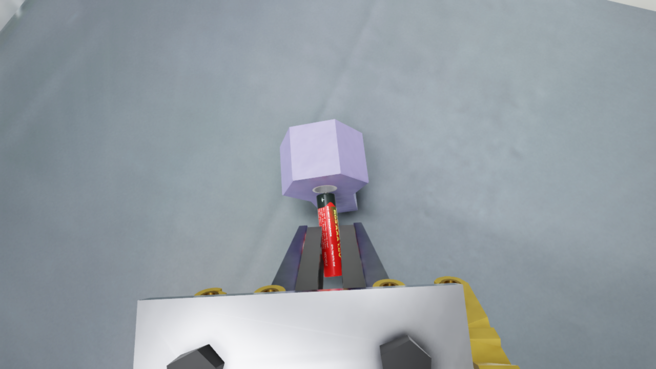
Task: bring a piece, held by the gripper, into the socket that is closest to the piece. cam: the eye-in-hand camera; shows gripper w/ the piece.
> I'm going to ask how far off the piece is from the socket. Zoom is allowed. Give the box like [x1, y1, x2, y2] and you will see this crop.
[280, 170, 380, 270]
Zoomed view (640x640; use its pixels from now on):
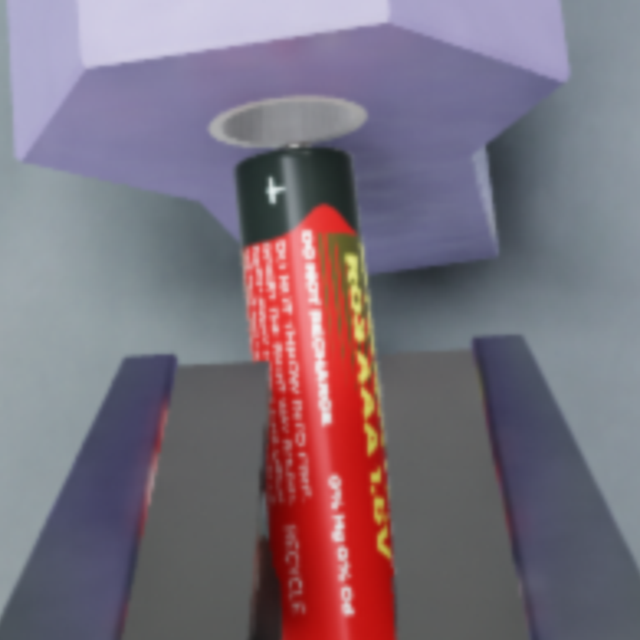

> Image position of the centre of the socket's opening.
(287, 122)

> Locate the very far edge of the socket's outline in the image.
(289, 143)

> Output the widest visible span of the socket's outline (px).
134 px

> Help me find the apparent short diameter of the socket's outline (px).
42 px

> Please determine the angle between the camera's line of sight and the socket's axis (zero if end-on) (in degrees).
72 deg

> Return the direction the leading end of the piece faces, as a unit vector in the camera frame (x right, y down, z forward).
[-0.10, -0.97, 0.24]

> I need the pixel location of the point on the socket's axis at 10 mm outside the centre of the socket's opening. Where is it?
(298, 234)

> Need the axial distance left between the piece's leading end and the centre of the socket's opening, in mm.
2.4 mm

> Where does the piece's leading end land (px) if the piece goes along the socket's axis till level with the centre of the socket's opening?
(289, 121)

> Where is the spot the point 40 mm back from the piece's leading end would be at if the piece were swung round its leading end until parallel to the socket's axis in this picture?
(335, 625)

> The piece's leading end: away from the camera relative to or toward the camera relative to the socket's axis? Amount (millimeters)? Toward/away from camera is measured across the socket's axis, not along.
toward, 0.4 mm

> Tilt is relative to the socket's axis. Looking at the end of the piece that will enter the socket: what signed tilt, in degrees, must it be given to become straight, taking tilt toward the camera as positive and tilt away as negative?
-5°

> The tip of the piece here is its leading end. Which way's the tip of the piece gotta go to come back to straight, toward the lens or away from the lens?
Away

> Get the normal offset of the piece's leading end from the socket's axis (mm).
0.4 mm
